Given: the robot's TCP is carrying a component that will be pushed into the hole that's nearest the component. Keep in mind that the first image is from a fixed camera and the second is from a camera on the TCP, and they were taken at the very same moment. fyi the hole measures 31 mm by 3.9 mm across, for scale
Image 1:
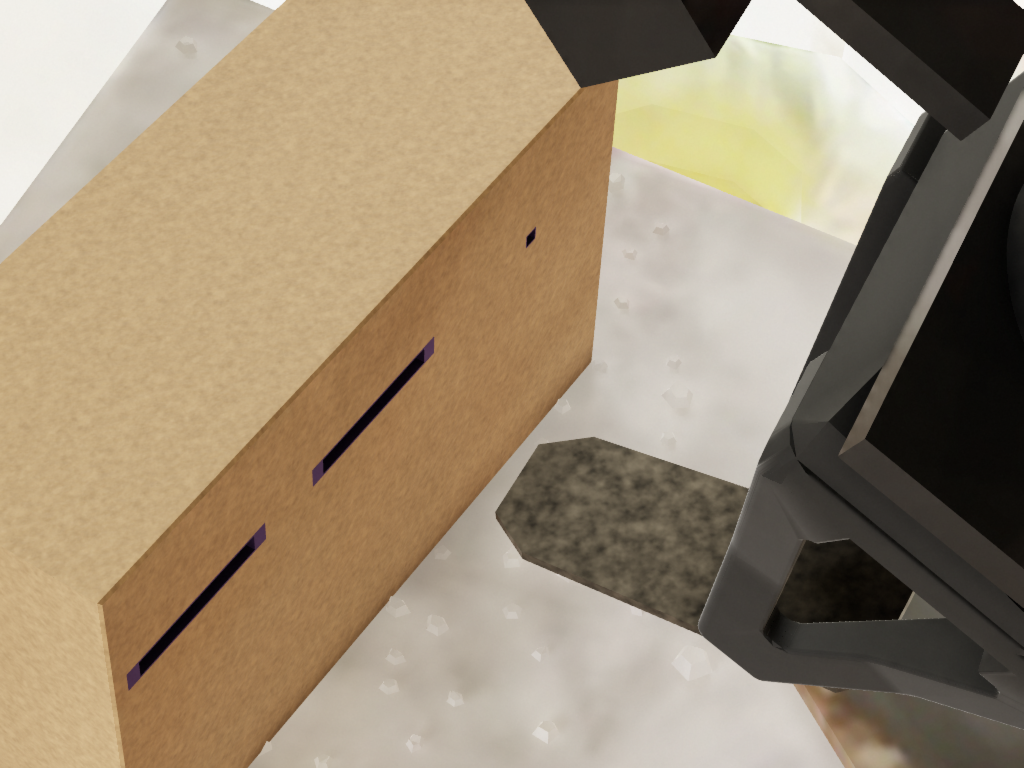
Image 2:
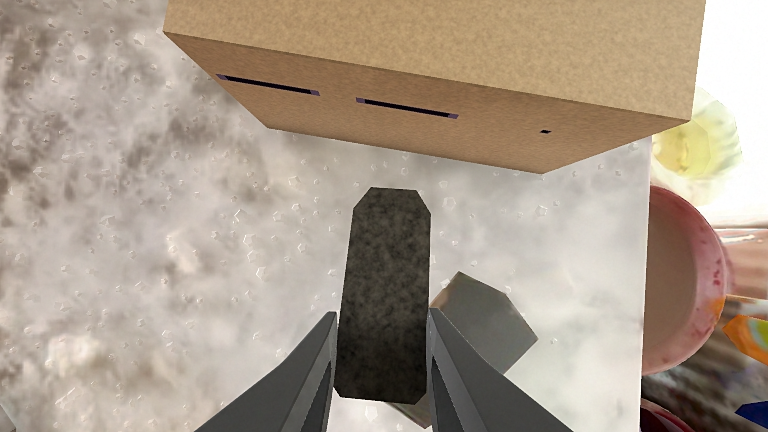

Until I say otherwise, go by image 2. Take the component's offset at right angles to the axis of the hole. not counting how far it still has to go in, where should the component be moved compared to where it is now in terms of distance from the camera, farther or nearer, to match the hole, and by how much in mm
farther, 2 mm
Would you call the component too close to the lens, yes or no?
Yes
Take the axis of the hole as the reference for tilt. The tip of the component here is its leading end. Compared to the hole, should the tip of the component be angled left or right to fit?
Right.
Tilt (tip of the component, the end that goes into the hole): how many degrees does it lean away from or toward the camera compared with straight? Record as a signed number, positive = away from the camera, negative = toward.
5.4°
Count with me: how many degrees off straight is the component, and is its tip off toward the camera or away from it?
5.4 degrees, away from the camera.
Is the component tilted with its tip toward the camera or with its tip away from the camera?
It's tilted 5.4° with its tip away from the camera.
